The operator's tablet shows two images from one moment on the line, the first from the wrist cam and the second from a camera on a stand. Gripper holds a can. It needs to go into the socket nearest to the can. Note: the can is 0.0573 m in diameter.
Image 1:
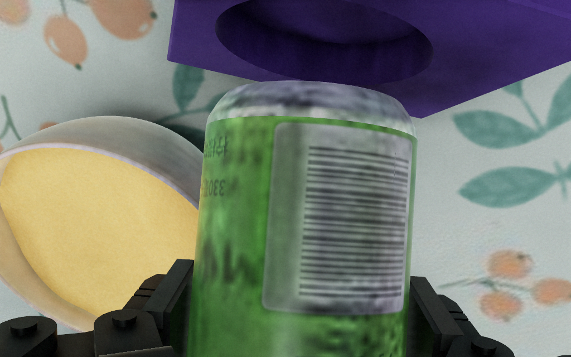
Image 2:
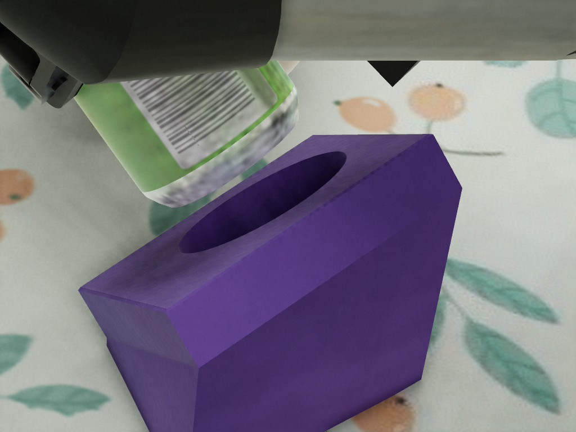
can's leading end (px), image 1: (313, 103)
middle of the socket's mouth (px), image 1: (322, 48)
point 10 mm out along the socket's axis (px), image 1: (317, 83)
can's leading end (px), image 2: (234, 161)
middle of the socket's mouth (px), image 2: (261, 201)
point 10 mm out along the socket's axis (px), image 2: (246, 173)
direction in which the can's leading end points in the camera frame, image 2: [0.56, 0.80, 0.22]
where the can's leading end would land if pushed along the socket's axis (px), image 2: (257, 202)
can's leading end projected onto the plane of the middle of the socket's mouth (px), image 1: (320, 52)
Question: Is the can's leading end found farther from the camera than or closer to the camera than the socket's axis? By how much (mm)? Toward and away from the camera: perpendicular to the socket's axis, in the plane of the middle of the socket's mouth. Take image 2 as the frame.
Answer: 2.5 mm farther
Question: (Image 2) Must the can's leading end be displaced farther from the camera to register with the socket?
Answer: no
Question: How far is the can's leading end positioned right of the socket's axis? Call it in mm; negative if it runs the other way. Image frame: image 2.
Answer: -1.3
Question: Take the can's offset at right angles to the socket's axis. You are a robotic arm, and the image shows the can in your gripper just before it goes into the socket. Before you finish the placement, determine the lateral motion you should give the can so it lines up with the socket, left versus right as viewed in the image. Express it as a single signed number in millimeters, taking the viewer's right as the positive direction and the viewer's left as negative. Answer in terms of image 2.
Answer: +1.3 mm
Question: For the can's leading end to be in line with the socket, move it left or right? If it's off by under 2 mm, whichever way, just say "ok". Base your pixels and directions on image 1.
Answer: ok
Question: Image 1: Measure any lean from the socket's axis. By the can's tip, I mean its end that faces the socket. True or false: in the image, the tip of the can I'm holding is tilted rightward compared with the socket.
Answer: False
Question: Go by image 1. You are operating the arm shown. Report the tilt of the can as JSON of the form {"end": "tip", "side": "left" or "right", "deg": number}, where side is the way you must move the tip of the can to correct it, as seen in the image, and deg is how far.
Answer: {"end": "tip", "side": "right", "deg": 4}
